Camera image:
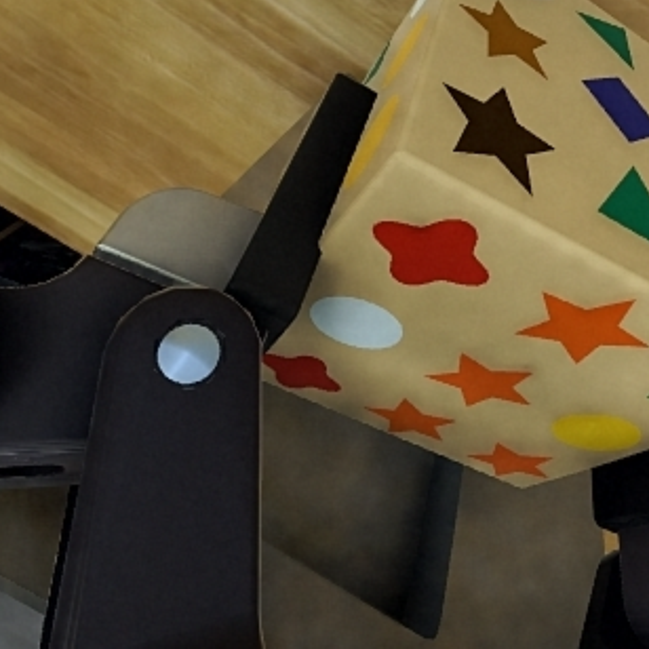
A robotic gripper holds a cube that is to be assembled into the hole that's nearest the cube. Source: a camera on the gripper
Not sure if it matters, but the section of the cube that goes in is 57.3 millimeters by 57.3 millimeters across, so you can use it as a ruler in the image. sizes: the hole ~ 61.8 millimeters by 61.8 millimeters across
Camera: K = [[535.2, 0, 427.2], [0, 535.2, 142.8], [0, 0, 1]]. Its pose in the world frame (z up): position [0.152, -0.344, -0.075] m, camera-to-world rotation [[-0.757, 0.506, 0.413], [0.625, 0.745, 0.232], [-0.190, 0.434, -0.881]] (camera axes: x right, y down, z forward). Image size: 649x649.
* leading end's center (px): [414, 287]
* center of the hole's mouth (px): [342, 376]
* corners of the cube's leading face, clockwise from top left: [332, 131], [530, 238], [521, 491], [219, 368]
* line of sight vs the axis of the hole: 40°
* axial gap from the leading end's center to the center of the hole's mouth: 19 mm
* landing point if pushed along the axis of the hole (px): [365, 335]
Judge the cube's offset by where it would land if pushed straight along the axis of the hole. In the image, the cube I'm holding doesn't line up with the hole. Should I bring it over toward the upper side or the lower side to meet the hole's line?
lower
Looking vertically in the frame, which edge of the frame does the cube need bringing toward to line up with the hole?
The bottom edge
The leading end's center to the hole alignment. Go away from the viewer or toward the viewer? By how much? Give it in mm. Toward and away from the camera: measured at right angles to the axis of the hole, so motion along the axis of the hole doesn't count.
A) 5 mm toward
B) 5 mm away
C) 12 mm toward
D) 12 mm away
C
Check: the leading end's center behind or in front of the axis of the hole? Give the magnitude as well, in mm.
12 mm behind
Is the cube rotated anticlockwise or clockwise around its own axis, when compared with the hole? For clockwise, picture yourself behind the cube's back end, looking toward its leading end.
anticlockwise
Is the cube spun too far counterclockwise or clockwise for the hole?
Counterclockwise
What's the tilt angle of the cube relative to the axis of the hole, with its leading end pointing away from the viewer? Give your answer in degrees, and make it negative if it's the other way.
12
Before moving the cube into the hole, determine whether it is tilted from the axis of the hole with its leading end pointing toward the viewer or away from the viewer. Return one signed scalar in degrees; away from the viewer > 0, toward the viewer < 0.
12
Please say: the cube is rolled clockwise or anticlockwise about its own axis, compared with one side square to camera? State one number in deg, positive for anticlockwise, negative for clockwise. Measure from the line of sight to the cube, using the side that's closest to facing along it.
31
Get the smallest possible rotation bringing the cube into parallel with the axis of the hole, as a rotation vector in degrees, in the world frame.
[3, -12, -1]
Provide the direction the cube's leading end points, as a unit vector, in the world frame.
[0.94, 0.27, -0.21]
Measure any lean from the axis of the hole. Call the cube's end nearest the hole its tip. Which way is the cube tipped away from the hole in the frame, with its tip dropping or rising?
rising
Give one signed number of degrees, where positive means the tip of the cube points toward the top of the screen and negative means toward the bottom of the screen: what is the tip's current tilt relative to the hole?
3
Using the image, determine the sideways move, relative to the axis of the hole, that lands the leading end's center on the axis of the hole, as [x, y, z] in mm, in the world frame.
[0.3, -1.3, 11.9]
